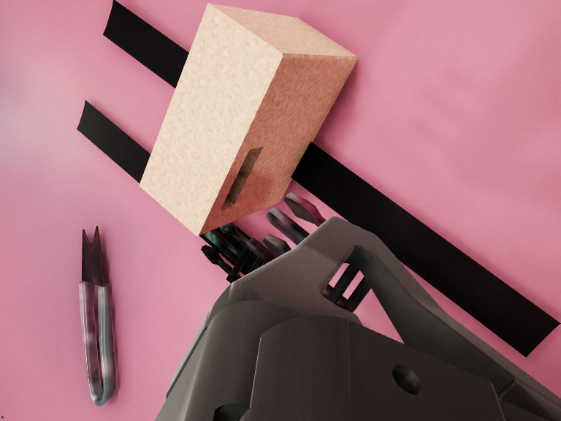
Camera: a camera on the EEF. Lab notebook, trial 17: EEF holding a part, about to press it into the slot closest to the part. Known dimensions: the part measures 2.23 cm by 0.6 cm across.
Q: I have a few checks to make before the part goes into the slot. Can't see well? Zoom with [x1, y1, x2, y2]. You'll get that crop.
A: [60, 60, 380, 380]
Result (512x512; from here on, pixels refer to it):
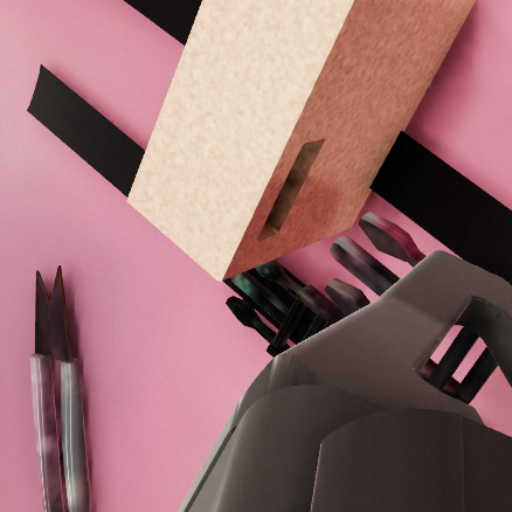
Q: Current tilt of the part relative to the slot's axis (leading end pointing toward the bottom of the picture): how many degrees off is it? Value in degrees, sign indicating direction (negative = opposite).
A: 0
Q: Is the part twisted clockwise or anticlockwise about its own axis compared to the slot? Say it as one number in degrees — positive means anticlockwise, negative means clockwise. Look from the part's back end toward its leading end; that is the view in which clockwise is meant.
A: +7
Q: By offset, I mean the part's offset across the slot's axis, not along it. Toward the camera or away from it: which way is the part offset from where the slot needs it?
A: Toward
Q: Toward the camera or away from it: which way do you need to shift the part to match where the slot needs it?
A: Away
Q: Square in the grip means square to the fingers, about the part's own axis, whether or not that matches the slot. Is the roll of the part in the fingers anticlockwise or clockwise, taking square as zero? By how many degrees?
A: 7 deg anticlockwise
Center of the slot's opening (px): [290, 191]
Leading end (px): [336, 243]
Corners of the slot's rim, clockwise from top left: [303, 143], [325, 138], [278, 233], [255, 242]
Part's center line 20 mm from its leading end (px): [421, 313]
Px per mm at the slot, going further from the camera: 1.9
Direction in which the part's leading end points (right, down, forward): [-0.75, -0.60, 0.28]
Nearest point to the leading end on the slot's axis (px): [357, 245]
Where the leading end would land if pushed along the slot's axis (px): [264, 185]
